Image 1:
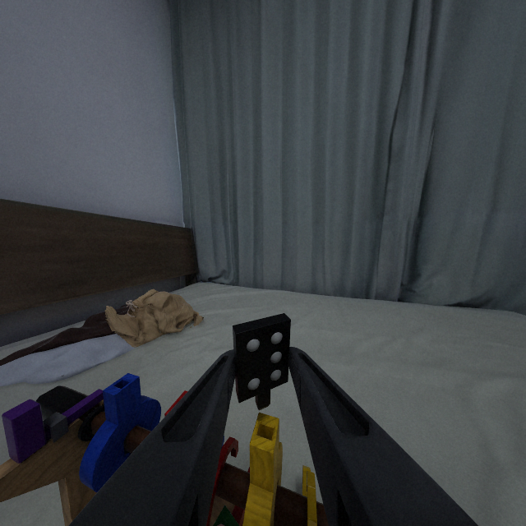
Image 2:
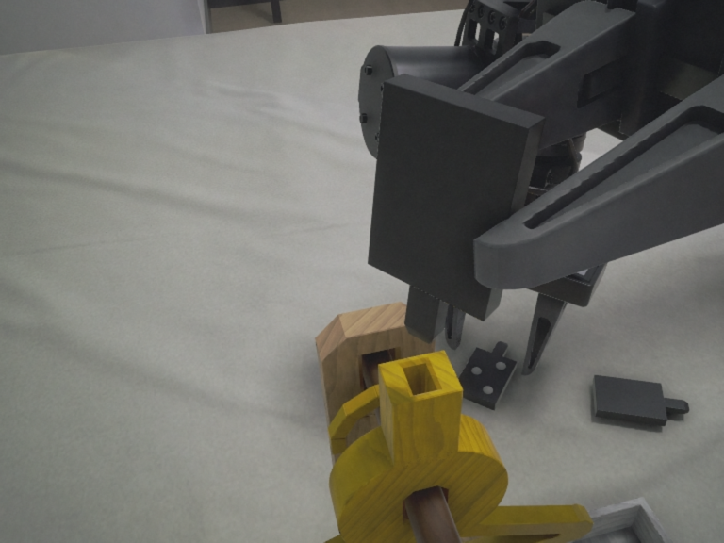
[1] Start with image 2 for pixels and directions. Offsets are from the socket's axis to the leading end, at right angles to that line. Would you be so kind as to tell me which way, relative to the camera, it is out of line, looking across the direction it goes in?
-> Toward the camera
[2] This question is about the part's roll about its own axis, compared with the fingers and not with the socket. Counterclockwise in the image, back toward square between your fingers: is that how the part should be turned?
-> No
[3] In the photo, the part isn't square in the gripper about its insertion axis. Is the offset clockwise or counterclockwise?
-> Counterclockwise
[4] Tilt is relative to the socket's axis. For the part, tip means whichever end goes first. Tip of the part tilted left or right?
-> Left
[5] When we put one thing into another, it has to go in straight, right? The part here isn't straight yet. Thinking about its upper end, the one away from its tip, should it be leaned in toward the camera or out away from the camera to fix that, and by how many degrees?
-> In toward the camera, 4 degrees.
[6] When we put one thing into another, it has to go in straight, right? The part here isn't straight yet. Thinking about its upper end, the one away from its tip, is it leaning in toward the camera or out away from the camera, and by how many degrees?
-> Out away from the camera, 4 degrees.
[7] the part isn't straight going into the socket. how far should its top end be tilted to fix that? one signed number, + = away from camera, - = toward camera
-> -4°
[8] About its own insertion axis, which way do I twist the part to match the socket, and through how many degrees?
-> Clockwise, through 38 degrees.
